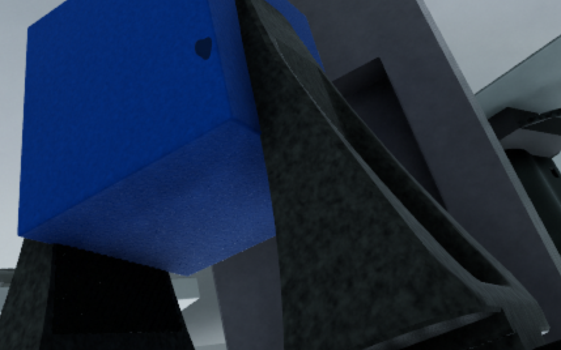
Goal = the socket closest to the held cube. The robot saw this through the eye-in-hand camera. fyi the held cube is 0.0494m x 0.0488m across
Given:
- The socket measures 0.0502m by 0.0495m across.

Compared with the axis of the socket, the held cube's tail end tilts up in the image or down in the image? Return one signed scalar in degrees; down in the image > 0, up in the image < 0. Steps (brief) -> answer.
Leading end at (251, 140)
30 mm back along its center line: (173, 98)
If it were straight, that would be at (176, 103)
The difference has a component of 3.4 px up in the image
At about 4.78 px/mm, that's 3.4 / 4.78 = 0.7 mm
Its tail end leans asin(0.7 / 30) = 1° that way, so its leading end points down in the image
=> -1

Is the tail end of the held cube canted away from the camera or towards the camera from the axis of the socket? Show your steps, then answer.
Leading end at (251, 140)
30 mm back along its center line: (173, 98)
If it were straight, that would be at (176, 103)
The difference has a component of 6.1 px away from the camera
At about 3.4 px/mm, that's 6.1 / 3.4 = 1.8 mm
Its tail end leans asin(1.8 / 30) = 3° that way, so its leading end points towards the camera
=> away

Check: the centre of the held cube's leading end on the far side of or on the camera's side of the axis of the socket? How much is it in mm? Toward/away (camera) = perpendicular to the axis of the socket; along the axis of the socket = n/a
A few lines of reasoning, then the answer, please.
Leading end at (251, 140), socket at (337, 163)
Gap along the axis ≈ 43.6 mm
Pushed straight in, it lands at (328, 177)
Its miss has a component of 1.9 px away from the camera
Scale that way ≈ 3.04 px/mm
Offset = 1.9 / 3.04 = 0.6 mm
=> 0.6 mm to the far side
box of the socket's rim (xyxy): [250, 56, 448, 279]
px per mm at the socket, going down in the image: 3.4
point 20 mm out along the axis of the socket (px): (306, 146)
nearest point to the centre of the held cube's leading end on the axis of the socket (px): (262, 122)
